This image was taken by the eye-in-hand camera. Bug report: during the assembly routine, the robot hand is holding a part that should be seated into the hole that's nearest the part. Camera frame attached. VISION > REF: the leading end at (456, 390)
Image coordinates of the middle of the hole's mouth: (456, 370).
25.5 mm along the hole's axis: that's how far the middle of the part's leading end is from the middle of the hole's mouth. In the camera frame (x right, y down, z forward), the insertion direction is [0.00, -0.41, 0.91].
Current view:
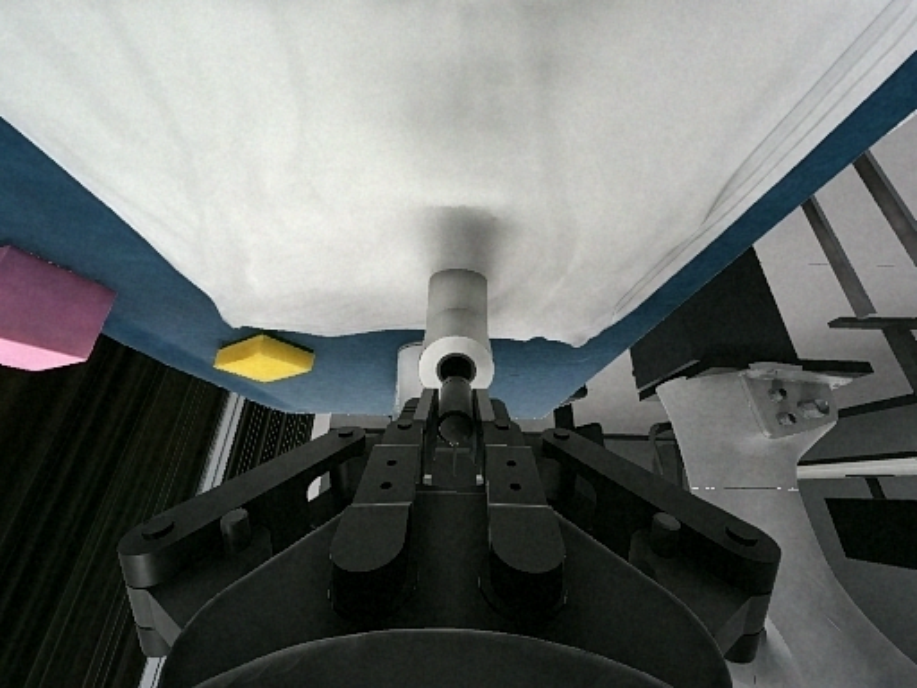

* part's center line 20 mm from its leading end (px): (455, 405)
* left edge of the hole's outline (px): (439, 370)
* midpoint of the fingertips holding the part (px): (455, 414)
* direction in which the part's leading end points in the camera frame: [0.00, -0.21, 0.98]
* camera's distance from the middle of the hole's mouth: 20.2 cm
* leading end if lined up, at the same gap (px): (455, 394)
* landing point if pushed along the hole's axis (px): (456, 367)
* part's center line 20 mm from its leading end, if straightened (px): (455, 413)
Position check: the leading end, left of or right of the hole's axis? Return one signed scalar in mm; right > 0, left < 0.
+0.1
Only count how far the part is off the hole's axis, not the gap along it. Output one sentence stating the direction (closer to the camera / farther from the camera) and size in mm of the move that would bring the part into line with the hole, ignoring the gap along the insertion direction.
Move it 2.5 mm farther from the camera.
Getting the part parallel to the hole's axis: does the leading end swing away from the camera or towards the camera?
towards
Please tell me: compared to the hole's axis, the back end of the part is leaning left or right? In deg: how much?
0 degrees
